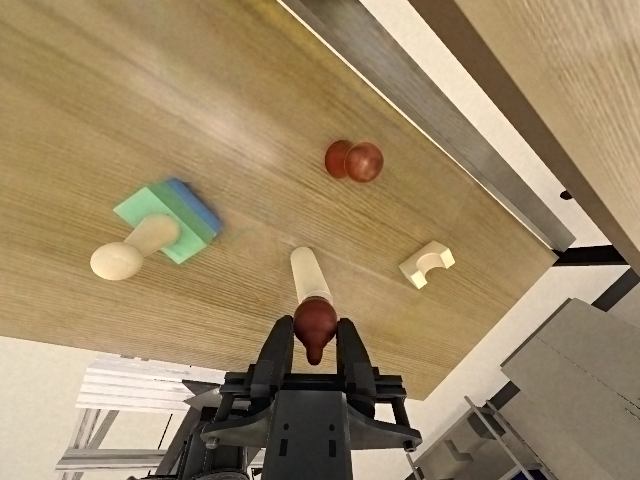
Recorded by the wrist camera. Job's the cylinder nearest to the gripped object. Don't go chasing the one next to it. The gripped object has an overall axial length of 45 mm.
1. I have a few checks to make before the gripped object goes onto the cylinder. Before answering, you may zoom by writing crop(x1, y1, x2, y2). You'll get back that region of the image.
crop(220, 210, 360, 350)
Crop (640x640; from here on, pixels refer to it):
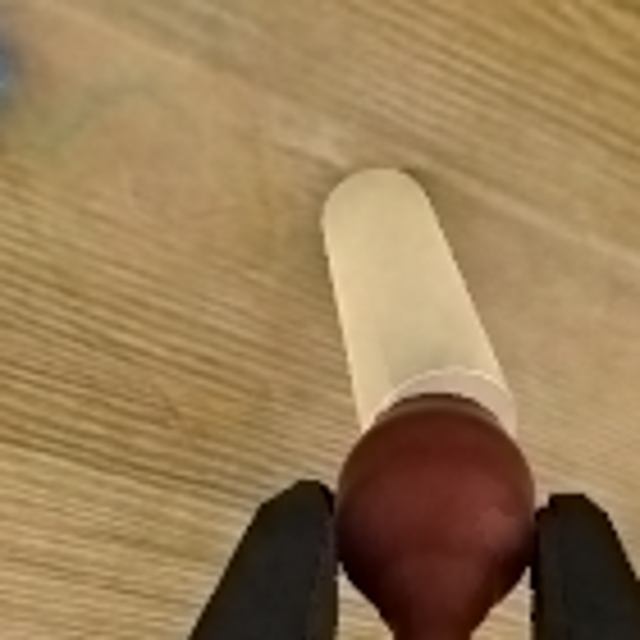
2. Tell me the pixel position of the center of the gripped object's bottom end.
x=437, y=451
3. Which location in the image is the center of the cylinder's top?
x=443, y=436
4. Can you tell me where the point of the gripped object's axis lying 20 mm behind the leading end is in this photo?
x=434, y=542
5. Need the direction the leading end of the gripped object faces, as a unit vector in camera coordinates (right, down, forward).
[0.00, -0.39, 0.92]
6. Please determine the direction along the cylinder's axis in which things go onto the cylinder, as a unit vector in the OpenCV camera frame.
[-0.22, -0.39, 0.90]
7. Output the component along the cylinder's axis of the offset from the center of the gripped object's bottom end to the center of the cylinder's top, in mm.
12.4
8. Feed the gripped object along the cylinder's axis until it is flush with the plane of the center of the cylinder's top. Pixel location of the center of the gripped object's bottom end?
x=423, y=405
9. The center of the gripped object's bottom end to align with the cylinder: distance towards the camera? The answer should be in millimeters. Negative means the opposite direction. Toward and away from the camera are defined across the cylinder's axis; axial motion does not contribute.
-8.5
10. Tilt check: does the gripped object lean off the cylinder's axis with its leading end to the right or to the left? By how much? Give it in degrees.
12° right
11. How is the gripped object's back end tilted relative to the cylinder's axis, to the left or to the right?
left
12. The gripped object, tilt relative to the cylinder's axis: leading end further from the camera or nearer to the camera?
further
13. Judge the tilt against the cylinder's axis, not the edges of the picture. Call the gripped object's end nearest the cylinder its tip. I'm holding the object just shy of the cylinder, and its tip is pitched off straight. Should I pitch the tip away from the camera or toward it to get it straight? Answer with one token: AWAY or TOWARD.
TOWARD
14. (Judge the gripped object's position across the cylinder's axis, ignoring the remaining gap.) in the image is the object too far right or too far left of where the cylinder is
too far left
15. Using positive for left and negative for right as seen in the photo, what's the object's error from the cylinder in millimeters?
+1.9 mm
